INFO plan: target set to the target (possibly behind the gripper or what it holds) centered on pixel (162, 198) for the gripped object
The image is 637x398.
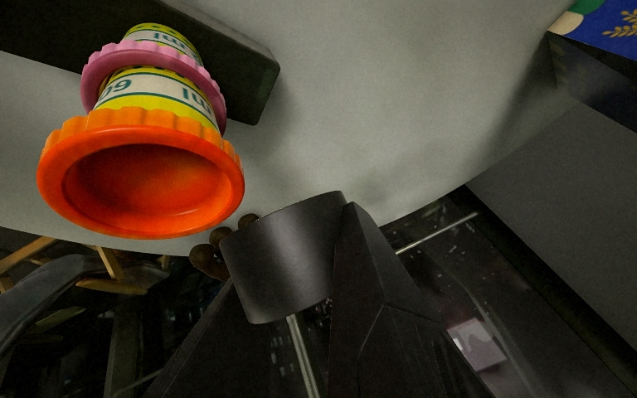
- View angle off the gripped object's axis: 83°
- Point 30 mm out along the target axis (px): (159, 293)
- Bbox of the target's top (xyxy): [35, 128, 245, 240]
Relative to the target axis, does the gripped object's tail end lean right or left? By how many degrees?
Right, 11°
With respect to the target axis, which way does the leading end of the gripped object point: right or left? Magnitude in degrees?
Left, 11°
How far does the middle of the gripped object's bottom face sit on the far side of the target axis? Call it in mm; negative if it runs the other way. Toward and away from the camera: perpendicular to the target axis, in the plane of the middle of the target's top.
5.2
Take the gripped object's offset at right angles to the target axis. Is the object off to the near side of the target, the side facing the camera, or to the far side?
far
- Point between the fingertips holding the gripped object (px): (301, 232)
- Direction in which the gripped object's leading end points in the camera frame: [-0.41, -0.90, 0.13]
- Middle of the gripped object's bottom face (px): (283, 217)
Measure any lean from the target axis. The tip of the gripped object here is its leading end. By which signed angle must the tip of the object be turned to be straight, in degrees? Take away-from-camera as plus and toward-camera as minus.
+23°
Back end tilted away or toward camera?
away
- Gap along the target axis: 12.4 mm
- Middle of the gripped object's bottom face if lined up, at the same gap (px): (161, 231)
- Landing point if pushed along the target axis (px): (274, 192)
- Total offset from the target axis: 36.1 mm
